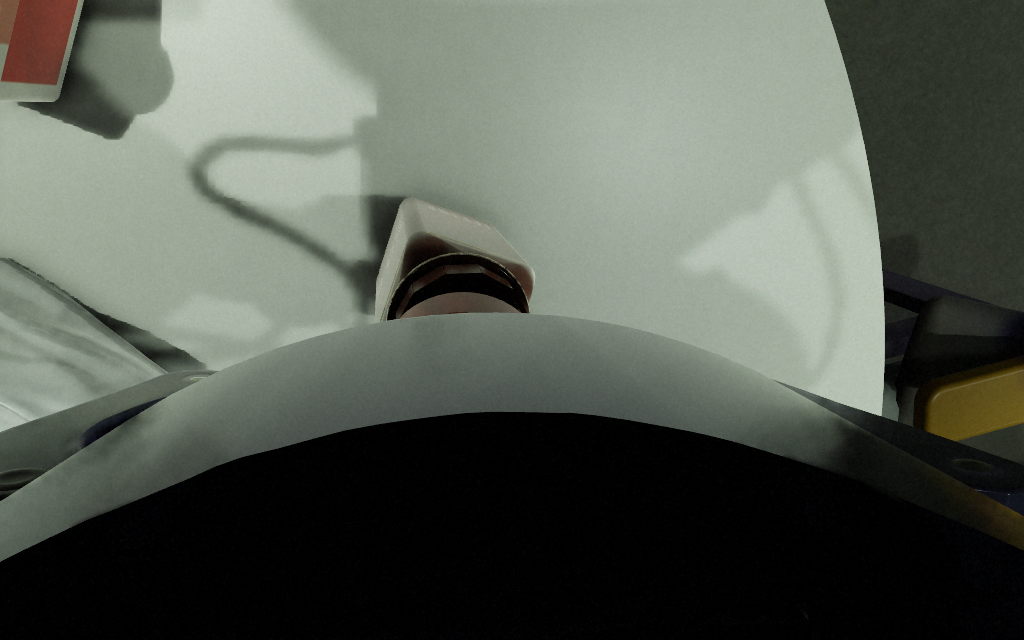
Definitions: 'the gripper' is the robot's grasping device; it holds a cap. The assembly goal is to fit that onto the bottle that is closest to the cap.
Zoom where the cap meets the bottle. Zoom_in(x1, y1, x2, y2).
zoom_in(340, 220, 630, 510)
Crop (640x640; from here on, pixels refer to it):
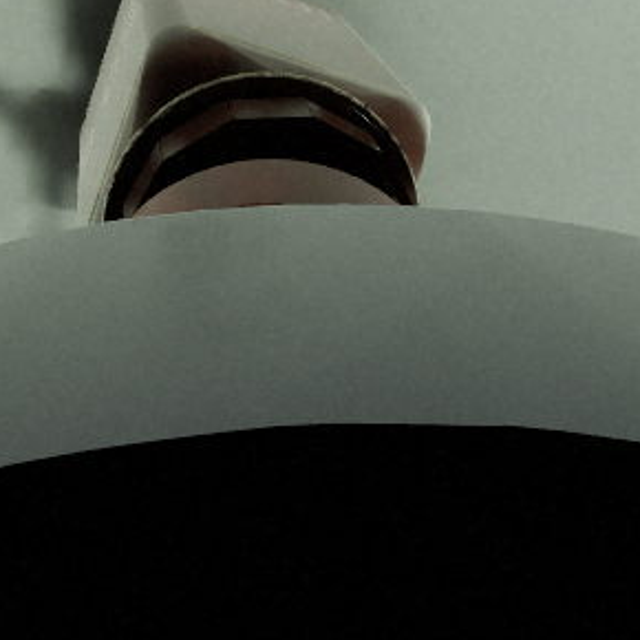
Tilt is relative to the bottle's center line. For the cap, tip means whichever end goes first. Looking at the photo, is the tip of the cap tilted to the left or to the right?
To the right.
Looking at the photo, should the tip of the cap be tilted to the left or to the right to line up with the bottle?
To the left.
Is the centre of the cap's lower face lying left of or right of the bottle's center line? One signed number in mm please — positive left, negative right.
3.0
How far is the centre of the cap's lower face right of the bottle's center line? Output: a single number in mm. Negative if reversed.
-3.0
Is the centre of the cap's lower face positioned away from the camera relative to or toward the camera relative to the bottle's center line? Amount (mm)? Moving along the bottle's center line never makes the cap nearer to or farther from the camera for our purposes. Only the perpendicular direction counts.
Away, 4.4 mm
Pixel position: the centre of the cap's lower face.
(271, 332)
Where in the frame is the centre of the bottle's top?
(275, 262)
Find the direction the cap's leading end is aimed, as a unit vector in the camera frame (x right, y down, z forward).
[-0.07, -0.37, 0.93]
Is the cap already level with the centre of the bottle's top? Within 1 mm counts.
No
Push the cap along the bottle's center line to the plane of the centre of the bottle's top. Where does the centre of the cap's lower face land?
(262, 301)
